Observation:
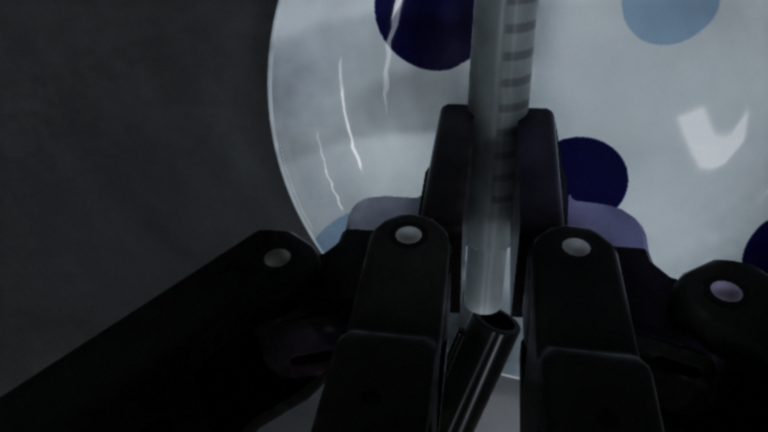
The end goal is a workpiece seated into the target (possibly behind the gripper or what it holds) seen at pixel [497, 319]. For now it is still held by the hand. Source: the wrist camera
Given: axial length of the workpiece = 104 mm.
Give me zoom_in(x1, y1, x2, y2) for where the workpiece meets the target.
zoom_in(400, 180, 570, 350)
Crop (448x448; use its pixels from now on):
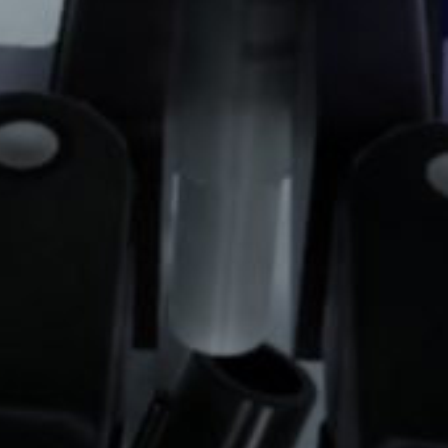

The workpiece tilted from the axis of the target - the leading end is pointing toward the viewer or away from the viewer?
Away

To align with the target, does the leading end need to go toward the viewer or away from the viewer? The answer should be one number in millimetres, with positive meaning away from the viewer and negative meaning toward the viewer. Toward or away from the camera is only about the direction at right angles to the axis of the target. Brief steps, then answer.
Leading end at (218, 323), target at (255, 367)
Gap along the axis ≈ 5.5 mm
Pushed straight in, it lands at (195, 375)
Its miss has a component of 33.4 px toward the viewer
Scale that way ≈ 4.89 px/mm
Offset = 33.4 / 4.89 = 6.8 mm
=> 6.8

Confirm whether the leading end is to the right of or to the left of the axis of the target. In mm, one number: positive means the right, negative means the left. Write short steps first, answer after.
Leading end at (218, 323), target at (255, 367)
Gap along the axis ≈ 5.5 mm
Pushed straight in, it lands at (195, 375)
Its miss has a component of 51.4 px to the left
Scale that way ≈ 11.37 px/mm
Offset = 51.4 / 11.37 = 4.5 mm
=> -4.5
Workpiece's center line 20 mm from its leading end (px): (233, 130)
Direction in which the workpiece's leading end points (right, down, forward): [0.02, 0.85, 0.52]
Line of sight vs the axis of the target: 65°
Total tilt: 21°
